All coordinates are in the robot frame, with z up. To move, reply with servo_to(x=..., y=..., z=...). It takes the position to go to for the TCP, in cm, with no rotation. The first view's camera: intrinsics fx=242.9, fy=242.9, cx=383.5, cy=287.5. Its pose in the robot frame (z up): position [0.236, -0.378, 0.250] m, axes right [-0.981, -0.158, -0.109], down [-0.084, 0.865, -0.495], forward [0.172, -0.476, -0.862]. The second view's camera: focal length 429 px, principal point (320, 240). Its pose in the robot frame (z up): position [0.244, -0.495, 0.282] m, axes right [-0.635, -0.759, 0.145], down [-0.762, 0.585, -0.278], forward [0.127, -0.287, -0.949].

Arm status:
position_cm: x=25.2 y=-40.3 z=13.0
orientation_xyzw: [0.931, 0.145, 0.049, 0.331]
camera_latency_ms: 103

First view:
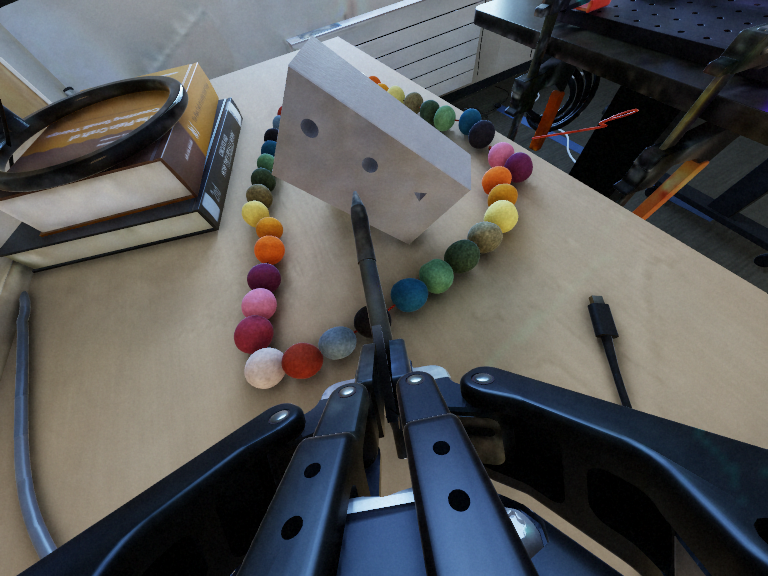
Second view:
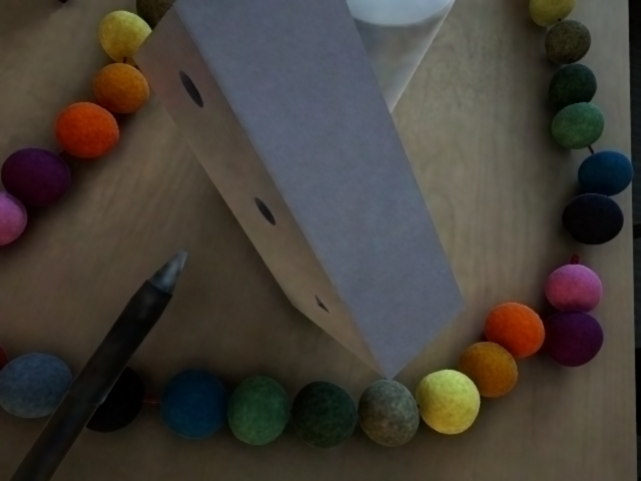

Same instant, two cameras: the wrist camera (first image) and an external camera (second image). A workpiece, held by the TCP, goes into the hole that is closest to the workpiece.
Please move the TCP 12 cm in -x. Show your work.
Now at x=25.2 y=-40.3 z=13.0
Move by x=-12.0 y=0.0 z=0.0
x: 25.2 - 12.0 = 13.2
y: -40.3 + 0.0 = -40.3
z: 13.0 + 0.0 = 13.0
Final answer: servo_to(x=13.2, y=-40.3, z=13.0)
